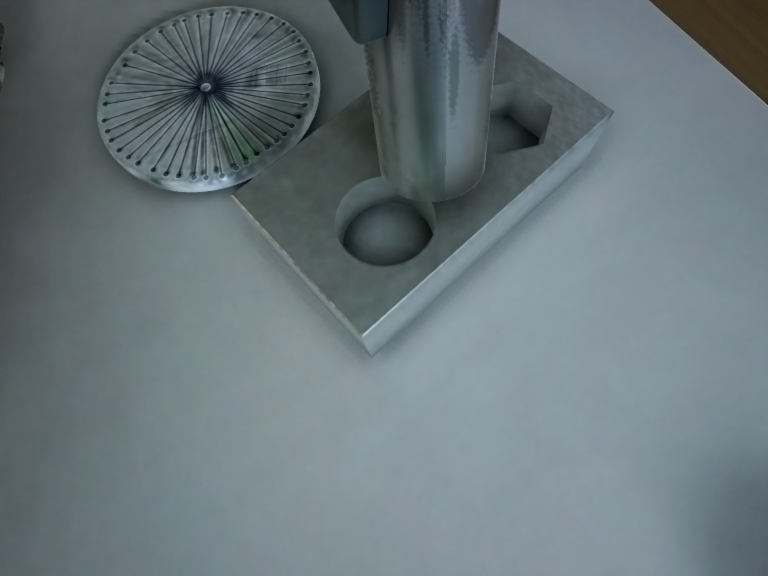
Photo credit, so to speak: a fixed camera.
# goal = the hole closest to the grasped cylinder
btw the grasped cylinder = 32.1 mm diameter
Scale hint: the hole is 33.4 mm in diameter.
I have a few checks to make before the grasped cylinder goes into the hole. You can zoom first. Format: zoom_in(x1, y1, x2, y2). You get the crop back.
zoom_in(190, 0, 630, 440)
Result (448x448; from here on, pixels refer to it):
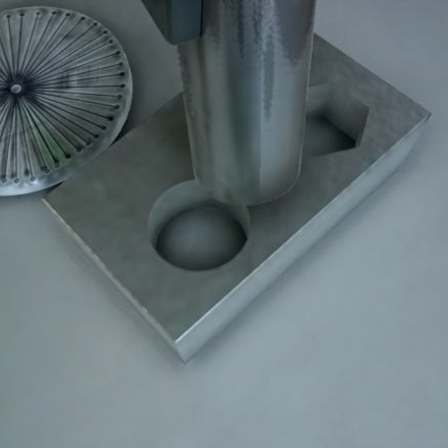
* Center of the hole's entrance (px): [198, 223]
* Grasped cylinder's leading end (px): [246, 170]
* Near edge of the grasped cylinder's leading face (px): [248, 206]
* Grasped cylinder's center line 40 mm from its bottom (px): [243, 33]
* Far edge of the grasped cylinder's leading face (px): [244, 138]
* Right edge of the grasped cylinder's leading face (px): [299, 165]
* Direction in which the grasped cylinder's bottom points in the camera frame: [0.11, 0.58, 0.81]
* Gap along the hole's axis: 12 mm
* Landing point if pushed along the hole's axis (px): [245, 190]
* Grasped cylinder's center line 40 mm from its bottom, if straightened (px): [252, 64]

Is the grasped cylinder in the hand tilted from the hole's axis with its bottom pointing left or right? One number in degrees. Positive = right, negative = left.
2

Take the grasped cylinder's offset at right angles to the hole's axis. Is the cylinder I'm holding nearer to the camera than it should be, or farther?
It's farther than it should be.

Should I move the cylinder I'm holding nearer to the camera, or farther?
I should move it nearer.

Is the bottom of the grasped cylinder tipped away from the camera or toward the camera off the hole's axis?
Toward
